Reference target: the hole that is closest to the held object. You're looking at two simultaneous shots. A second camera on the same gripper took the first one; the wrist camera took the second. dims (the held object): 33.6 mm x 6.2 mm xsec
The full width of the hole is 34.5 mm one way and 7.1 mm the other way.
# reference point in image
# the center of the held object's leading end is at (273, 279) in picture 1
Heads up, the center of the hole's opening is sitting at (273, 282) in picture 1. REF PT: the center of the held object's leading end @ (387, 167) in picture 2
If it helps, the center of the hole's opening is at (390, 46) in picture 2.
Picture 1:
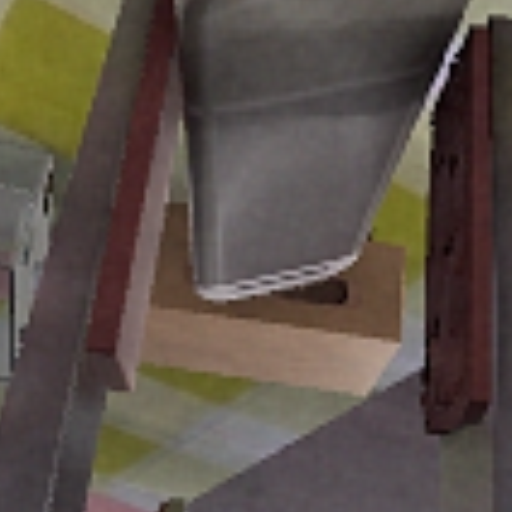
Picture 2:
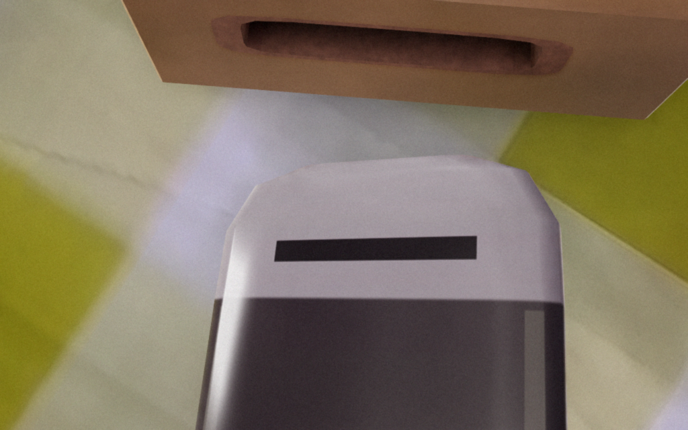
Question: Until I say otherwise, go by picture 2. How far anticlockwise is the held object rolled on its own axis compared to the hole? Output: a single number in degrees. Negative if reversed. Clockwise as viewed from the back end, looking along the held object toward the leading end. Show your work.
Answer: Across its leading end, its midline runs from (274, 174) to (516, 159)
Matched to the hole, that would run from (262, 156) to (512, 178)
So it's rolled about 21° anticlockwise
Answer: 21
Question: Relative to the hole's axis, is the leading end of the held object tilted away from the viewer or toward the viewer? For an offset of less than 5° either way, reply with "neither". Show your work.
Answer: If it were straight, the held object would be seen about 68° from end-on
It's seen about 67° from end-on
Its back end leans 68 - 67 = 1° toward the viewer, so its leading end points away from the viewer
Answer: neither
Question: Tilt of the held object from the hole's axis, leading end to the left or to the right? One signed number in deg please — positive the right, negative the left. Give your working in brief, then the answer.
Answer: Leading end at (387, 167)
20 mm back along its center line: (373, 368)
If it were straight, that would be at (375, 368)
The difference has a component of 1.9 px to the left
At about 10.89 px/mm, that's 1.9 / 10.89 = 0.2 mm
Its back end leans asin(0.2 / 20) = 1° that way, so its leading end points to the right
Answer: 1
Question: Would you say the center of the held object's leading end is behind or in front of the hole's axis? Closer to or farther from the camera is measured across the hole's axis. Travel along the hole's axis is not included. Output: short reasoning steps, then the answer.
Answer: Picture 2: leading end at (387, 167), hole at (390, 46)
Picture 1: leading end at (273, 279), hole at (273, 282)
Let g be the gap along the axis, d the offset away from picture 2's camera, and s the offset to the right in picture 2
s ≈ 0.5 mm
In picture 2 it looks 11.8 mm out along the axis: 0.85 g + 0.52 d = 11.8
In picture 1 it looks 0.6 mm out along the axis: 0.32 g + 0.94 d - 0.09 s = 0.6
Solving: g = 17.0 mm, d = -5.1 mm
Answer: in front
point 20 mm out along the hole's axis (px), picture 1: (278, 251)
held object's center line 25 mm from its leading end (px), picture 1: (281, 239)
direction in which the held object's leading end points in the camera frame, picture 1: [-0.03, 0.47, 0.88]
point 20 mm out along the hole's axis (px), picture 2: (379, 210)
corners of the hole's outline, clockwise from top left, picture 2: (237, 17), (548, 41), (529, 73), (245, 51)
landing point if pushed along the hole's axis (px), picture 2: (396, 22)
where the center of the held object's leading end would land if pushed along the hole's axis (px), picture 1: (269, 303)
